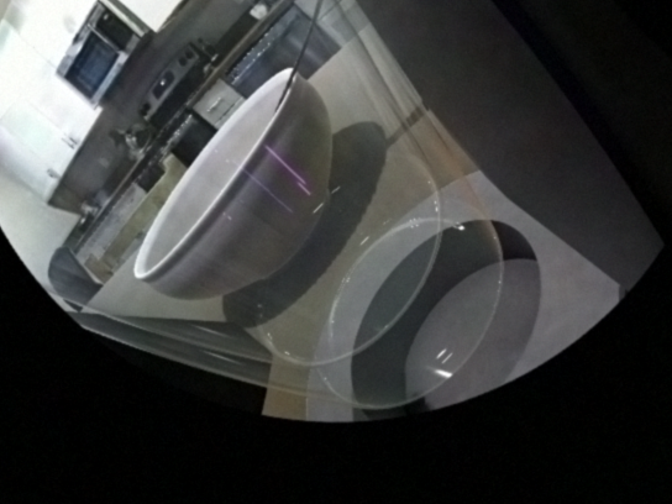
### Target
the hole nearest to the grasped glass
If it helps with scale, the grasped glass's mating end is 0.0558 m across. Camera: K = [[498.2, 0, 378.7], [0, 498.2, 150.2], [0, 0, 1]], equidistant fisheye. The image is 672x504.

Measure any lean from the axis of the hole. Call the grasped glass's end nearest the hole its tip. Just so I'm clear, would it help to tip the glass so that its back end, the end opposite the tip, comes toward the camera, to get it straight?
No
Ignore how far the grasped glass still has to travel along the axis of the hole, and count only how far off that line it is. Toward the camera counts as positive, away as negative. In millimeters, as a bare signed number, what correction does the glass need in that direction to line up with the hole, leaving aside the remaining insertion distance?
-4.9
